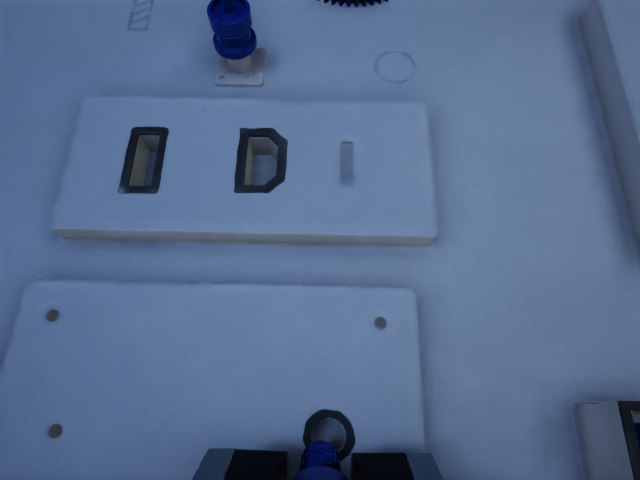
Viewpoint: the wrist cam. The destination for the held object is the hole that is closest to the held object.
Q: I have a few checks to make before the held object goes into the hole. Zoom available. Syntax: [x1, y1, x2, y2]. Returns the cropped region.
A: [270, 360, 390, 480]
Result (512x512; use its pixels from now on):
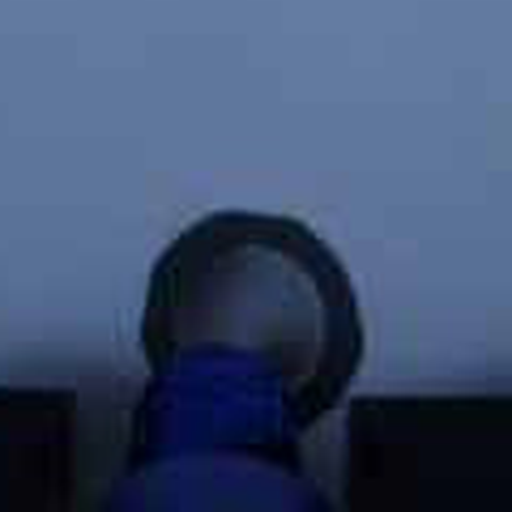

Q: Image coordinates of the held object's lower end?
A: [215, 422]

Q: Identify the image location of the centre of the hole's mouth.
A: [250, 325]

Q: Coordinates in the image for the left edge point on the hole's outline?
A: [175, 325]

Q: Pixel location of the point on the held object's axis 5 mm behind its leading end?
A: [212, 462]

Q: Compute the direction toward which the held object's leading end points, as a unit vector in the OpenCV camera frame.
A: [0.03, 0.09, 1.00]

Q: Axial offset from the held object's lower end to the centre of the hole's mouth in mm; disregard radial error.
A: Hard to tell when looking along the axis: about 4 to 18 mm. A side view would settle it.

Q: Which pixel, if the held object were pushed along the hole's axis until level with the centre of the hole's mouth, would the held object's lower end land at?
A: [214, 405]

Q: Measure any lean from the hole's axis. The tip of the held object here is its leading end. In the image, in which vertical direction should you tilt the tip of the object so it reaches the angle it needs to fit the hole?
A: Down

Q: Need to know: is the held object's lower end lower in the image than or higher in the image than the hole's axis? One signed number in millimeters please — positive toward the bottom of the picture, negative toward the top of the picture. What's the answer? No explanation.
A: 4.3

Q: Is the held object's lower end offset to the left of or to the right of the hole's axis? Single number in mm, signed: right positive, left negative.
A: -2.1

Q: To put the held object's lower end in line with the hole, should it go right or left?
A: right

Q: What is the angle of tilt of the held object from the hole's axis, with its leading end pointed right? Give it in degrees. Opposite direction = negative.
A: 2

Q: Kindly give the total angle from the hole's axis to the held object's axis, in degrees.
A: 17°
